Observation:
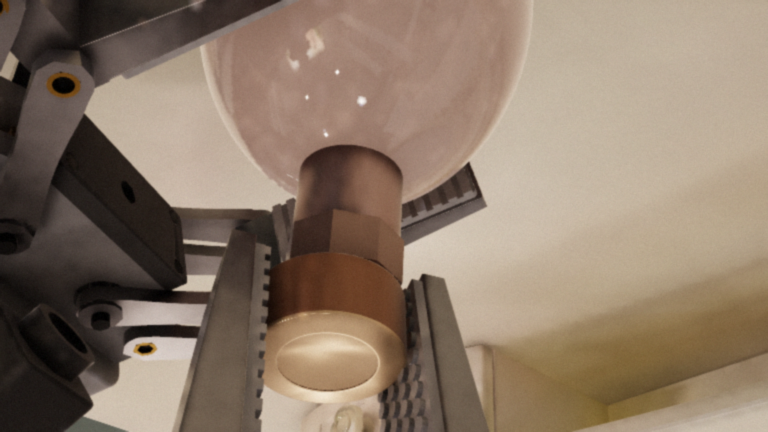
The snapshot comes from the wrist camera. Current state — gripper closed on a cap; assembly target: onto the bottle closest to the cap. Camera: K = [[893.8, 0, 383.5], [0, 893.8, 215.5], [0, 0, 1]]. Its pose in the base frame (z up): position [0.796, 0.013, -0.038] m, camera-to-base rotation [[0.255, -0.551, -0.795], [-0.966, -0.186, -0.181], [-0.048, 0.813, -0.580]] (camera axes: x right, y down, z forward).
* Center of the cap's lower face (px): (329, 300)
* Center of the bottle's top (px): (340, 285)
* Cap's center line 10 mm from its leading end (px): (328, 342)
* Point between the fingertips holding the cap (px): (324, 307)
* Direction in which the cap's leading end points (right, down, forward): [-0.01, -0.72, 0.69]
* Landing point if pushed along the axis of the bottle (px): (331, 285)
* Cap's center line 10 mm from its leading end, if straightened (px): (325, 346)
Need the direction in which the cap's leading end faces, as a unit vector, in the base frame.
[-0.15, 0.02, -0.99]
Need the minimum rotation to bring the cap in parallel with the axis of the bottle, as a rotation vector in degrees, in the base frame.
[-1, -9, 0]
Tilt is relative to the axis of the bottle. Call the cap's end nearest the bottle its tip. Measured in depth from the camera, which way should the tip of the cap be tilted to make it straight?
Toward the camera
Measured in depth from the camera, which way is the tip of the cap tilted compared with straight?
Away from the camera
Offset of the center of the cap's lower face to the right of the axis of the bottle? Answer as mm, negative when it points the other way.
-1.9
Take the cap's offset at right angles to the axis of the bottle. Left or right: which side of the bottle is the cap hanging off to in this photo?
left
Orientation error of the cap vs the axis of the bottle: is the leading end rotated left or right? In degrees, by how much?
Left, 3°
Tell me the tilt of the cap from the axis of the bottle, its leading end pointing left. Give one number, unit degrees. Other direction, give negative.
3
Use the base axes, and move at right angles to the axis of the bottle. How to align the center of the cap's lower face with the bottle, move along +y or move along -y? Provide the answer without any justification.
-y
